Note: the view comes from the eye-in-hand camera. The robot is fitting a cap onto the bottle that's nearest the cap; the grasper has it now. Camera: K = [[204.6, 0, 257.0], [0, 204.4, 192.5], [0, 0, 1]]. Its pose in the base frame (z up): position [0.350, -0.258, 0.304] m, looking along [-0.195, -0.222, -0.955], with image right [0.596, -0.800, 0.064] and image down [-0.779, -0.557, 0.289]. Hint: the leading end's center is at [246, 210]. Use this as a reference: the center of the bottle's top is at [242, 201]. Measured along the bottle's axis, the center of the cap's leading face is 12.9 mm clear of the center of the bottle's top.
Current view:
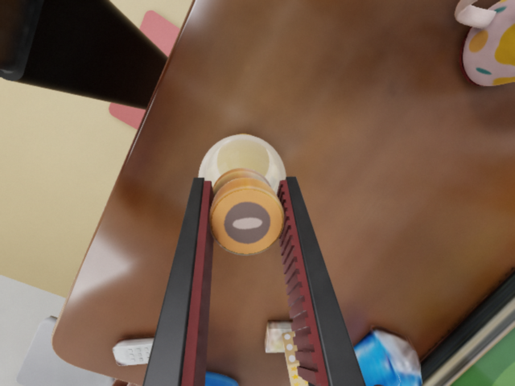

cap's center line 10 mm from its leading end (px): [247, 219]
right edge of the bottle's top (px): [273, 201]
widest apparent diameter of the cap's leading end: 68 px
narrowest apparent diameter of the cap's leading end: 63 px
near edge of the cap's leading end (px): [246, 177]
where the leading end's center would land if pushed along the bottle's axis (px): [245, 201]
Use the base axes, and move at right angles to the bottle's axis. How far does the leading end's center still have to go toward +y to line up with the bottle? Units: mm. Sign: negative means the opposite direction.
1.5
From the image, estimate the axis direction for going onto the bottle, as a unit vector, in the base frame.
[0.00, 0.00, -1.00]
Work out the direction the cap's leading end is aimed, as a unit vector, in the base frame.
[0.00, 0.03, -1.00]
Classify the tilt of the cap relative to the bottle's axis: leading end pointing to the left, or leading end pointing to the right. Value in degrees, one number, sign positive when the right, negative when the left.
-2
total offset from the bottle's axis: 1.9 mm
